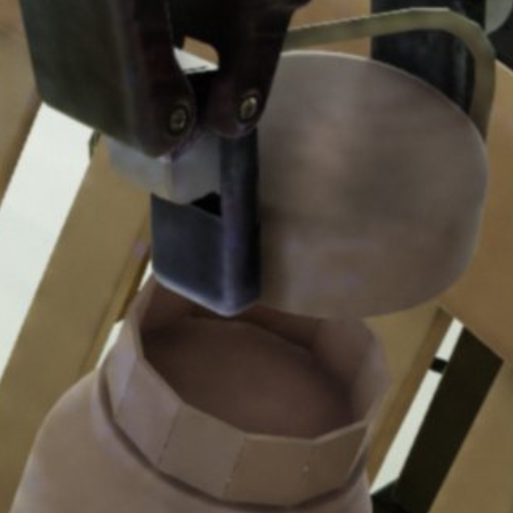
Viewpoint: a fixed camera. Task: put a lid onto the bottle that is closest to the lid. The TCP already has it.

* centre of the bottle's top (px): [260, 345]
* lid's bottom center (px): [319, 220]
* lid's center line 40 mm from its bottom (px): [347, 46]
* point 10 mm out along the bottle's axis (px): [275, 308]
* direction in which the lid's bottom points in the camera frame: [-0.11, 0.79, 0.60]
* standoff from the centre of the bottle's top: 36.9 mm
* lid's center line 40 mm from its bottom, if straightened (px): [382, 59]
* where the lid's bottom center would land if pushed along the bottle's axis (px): [265, 359]
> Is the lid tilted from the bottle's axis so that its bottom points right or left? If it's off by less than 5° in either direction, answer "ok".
right
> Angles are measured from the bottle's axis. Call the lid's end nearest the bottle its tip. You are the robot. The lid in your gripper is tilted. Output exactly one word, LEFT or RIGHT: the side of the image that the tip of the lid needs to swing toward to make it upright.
LEFT
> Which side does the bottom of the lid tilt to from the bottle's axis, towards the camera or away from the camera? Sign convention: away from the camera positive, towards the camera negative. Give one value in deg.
-1
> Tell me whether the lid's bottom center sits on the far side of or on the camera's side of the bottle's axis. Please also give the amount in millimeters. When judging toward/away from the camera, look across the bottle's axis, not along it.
camera's side, 3.2 mm
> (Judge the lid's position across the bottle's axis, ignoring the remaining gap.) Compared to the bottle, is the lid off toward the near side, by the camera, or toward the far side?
Toward the near side, 3.2 mm.
